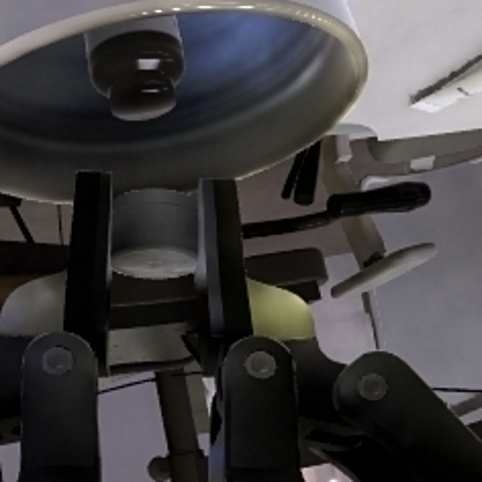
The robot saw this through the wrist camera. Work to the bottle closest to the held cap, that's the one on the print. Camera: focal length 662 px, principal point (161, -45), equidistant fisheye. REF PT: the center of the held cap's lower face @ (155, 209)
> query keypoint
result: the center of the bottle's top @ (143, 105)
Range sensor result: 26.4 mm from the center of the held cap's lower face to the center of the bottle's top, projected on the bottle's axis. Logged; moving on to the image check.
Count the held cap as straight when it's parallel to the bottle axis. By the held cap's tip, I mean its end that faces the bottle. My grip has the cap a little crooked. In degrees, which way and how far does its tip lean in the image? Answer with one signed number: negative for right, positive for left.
-9.1°
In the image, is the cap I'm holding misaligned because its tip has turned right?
Yes
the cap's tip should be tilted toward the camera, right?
yes
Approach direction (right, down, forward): [-0.17, -0.76, 0.62]
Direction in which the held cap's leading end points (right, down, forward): [0.00, -0.68, 0.73]
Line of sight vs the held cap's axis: 65.1°
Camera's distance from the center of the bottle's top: 16.1 cm
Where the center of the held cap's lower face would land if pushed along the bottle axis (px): (137, 105)
